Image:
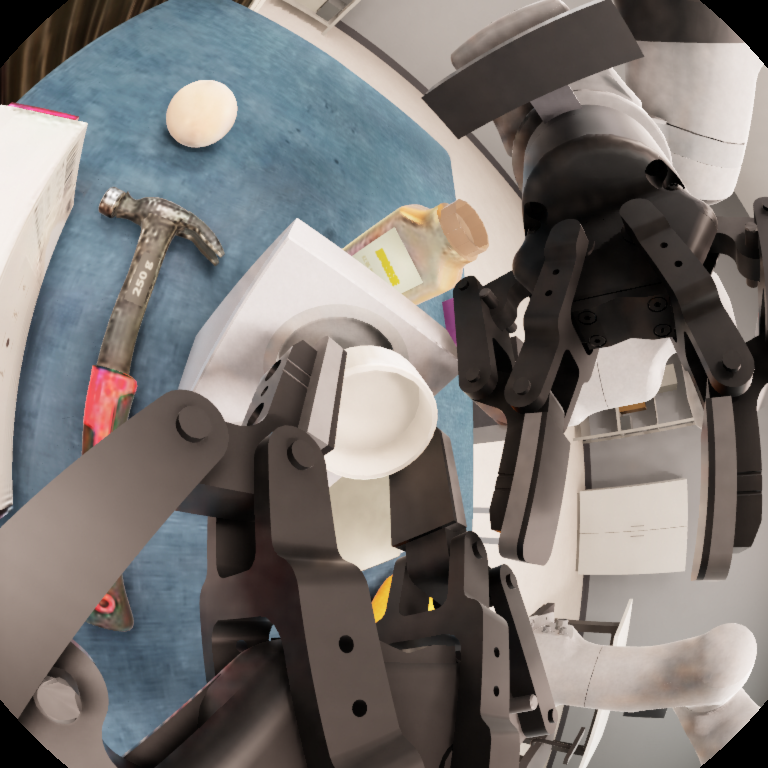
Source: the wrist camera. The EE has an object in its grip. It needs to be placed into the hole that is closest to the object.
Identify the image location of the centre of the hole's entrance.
[336, 371]
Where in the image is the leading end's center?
[363, 401]
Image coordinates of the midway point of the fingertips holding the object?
[370, 417]
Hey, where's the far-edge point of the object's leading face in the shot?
[368, 449]
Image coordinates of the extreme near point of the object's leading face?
[358, 344]
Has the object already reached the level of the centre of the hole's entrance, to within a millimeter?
no
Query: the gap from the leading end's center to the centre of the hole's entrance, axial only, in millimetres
16.7 mm
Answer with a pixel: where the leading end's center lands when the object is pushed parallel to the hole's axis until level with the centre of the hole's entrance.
[359, 371]
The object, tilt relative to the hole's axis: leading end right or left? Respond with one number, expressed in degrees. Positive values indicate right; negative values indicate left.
-4
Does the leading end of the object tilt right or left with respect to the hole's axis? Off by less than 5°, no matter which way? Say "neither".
neither
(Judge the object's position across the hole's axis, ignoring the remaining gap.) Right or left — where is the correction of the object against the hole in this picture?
Left
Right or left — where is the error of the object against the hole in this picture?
Right
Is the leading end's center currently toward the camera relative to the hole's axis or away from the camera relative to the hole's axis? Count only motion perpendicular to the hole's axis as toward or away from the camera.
away
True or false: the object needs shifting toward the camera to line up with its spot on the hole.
True
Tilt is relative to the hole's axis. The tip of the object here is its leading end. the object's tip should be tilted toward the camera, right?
yes
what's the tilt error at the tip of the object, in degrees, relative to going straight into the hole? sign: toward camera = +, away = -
-11°
